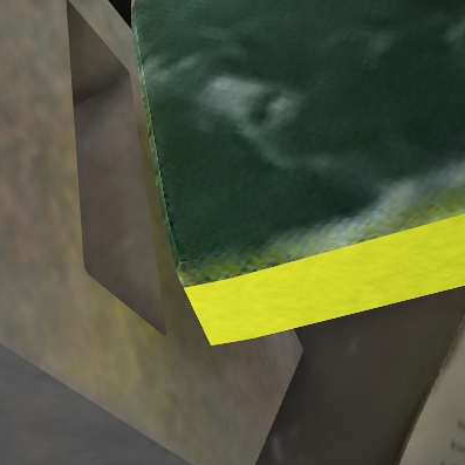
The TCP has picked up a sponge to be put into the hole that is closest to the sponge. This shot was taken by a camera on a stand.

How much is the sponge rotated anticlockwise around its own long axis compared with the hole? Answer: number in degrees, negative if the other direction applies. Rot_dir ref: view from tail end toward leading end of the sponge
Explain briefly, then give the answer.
Across its leading end, its midline runs from (142, 111) to (179, 198)
Matched to the hole, that would run from (142, 112) to (179, 197)
So it's rolled about 1° clockwise
Answer: -1

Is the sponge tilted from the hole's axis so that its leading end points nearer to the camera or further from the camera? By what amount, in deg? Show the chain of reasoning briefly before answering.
If it were straight, the sponge would be seen about 73° from end-on
It's seen about 83° from end-on
Its tail end leans 83 - 73 = 10° further from the camera, so its leading end points nearer to the camera
Answer: Nearer, 10 degrees

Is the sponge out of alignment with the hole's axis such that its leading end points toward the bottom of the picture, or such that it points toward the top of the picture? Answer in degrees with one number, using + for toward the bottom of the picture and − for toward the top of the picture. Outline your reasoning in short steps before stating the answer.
Leading end at (162, 157)
50 mm back along its center line: (434, 70)
If it were straight, that would be at (422, 18)
The difference has a component of 54.5 px toward the bottom of the picture
At about 5.9 px/mm, that's 54.5 / 5.9 = 9.2 mm
Its tail end leans asin(9.2 / 50) = 11° that way, so its leading end points toward the top of the picture
Answer: -11
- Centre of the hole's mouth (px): (111, 151)
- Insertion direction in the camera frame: [-0.81, 0.39, 0.43]
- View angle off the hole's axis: 70 degrees
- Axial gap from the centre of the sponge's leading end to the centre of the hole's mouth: 9.8 mm
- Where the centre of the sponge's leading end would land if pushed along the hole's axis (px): (119, 180)
